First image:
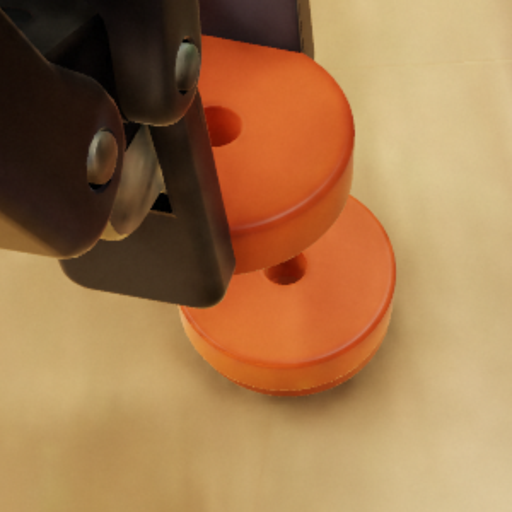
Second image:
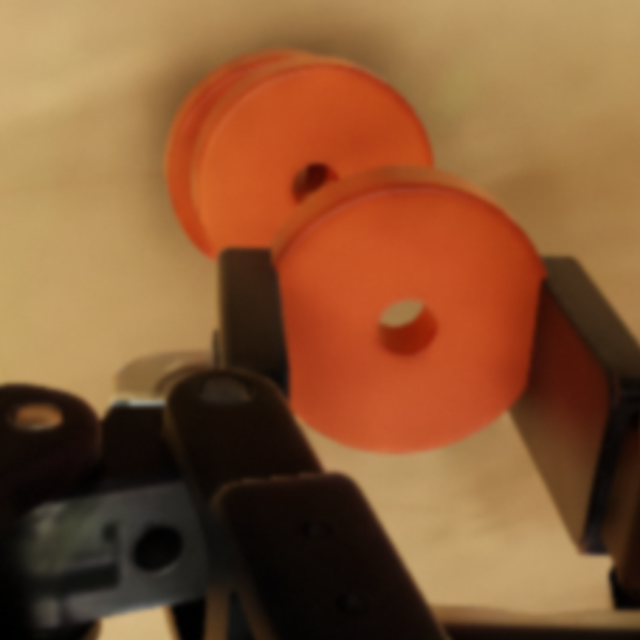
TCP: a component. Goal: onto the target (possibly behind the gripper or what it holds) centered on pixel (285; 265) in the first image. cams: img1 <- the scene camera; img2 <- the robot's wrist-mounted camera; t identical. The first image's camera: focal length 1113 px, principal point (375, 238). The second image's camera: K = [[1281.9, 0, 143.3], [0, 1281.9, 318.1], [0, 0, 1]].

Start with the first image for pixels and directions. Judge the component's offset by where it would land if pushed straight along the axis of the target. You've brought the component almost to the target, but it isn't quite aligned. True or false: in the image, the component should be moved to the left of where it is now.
False

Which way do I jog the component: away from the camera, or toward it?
away

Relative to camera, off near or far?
Near

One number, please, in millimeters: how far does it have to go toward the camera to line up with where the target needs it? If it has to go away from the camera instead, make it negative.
-2 mm

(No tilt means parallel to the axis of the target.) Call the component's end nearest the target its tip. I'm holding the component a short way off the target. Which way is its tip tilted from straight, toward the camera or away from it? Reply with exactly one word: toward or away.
toward

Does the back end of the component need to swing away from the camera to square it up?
No

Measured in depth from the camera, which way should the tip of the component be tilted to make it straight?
Away from the camera
